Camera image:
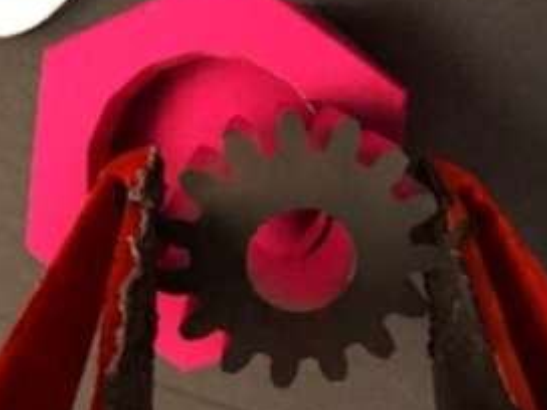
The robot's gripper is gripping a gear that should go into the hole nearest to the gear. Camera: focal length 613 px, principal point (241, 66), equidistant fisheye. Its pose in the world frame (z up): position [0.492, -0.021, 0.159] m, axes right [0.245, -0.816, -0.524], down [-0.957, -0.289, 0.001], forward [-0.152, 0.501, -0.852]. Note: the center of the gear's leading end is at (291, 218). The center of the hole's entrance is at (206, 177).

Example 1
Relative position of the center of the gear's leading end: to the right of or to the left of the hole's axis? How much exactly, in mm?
right, 15.6 mm
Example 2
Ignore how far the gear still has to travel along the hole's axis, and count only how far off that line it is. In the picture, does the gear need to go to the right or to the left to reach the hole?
It needs to go to the left.
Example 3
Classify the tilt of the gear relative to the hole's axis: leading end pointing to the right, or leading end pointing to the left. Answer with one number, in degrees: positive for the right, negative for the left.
-3
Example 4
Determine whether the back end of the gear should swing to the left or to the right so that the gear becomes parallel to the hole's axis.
left
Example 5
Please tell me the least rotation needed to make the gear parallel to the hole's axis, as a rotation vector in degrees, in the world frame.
[-4, 1, 1]
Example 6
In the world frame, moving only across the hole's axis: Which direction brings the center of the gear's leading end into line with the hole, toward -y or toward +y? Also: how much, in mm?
+y, 15.5 mm
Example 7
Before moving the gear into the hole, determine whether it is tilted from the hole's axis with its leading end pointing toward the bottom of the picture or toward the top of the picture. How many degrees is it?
up, 2°
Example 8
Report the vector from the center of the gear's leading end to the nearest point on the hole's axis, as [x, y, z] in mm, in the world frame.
[2.6, 15.5, 6.8]
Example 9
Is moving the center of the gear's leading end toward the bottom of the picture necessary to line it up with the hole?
no
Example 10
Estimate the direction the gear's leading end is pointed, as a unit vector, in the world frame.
[-0.15, 0.48, -0.86]
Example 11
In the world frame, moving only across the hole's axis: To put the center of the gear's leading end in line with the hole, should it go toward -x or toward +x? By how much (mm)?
+x, 2.6 mm
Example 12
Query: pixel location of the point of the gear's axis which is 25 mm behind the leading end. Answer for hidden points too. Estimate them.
(301, 259)
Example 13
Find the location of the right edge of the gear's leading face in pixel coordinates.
(405, 214)
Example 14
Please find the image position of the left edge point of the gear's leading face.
(173, 217)
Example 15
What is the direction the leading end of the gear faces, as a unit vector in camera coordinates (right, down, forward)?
[0.02, 0.01, 1.00]
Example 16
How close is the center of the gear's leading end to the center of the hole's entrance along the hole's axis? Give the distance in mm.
Can't tell exactly from nearly end-on: roughly 0 to 10 mm. A look from the side would help.
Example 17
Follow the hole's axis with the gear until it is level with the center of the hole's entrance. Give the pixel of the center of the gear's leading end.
(291, 216)
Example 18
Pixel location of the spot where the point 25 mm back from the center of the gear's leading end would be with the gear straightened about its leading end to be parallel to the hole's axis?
(290, 252)
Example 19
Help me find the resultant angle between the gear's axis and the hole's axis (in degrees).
4°
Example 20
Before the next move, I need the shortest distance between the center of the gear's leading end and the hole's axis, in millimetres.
17.1 mm
